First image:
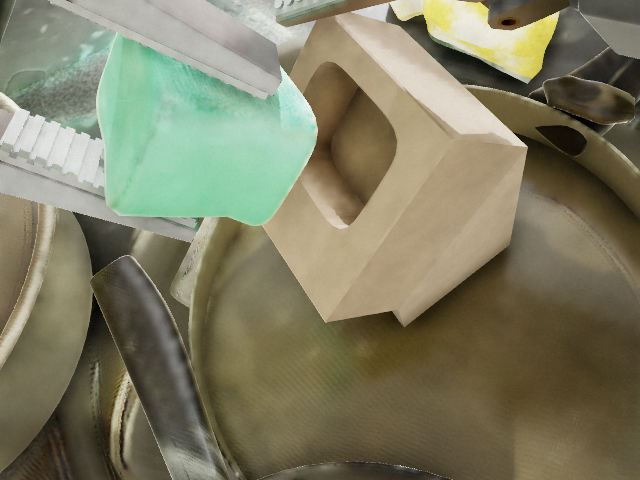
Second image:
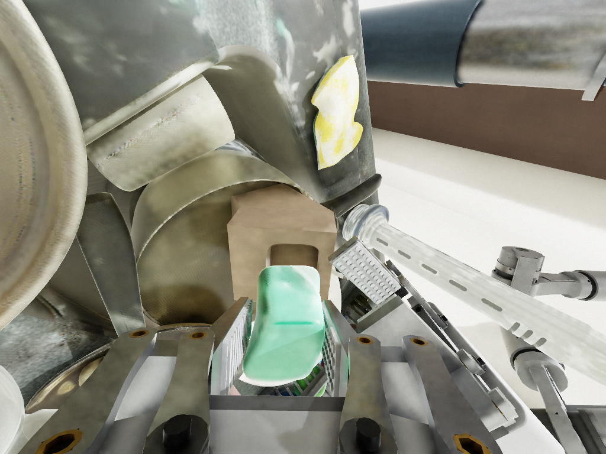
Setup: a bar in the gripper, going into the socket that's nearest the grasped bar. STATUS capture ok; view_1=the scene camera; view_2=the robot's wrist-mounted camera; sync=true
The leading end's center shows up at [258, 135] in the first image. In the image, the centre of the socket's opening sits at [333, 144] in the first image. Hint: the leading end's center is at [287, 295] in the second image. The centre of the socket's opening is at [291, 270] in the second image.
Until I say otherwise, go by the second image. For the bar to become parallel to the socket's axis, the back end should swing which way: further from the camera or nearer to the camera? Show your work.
Leading end at [287, 295]
30 mm back along its center line: [285, 332]
If it were straight, that would be at [282, 334]
The difference has a component of 2.7 px nearer to the camera
At about 1.27 px/mm, that's 2.7 / 1.27 = 2.1 mm
Its back end leans asin(2.1 / 30) = 4° that way, so its leading end points further from the camera
=> further
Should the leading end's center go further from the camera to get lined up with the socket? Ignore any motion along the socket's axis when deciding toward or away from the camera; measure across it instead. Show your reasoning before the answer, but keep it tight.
The second image: leading end at [287, 295], socket at [291, 270]
The first image: leading end at [258, 135], socket at [333, 144]
Let g be the gap along the axis, d the offset away from the second image's camera, and s the offset to the right in the second image
s ≈ -0.2 mm
In the second image it looks 16.5 mm out along the axis: 0.61 g + 0.79 d = 16.5
In the first image it looks 22.4 mm out along the axis: 0.73 g - 0.52 d - 0.44 s = 22.4
Solving: g = 29.3 mm, d = -1.8 mm
=> yes
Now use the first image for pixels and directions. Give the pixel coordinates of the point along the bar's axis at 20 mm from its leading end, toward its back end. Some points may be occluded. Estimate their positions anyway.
[199, 124]
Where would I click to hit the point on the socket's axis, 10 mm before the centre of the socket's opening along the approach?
[310, 142]
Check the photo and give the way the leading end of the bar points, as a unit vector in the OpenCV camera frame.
[0.75, 0.04, 0.66]
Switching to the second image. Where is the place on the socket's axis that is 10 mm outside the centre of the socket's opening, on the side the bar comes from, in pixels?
[290, 278]
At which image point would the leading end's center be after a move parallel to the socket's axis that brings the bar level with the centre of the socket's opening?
[291, 268]
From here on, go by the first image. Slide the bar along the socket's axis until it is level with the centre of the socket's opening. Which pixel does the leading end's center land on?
[331, 141]
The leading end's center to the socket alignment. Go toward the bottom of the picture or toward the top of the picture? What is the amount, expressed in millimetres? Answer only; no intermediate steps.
down, 0.9 mm
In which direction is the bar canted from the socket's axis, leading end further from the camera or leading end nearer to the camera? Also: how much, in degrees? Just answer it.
nearer, 1°
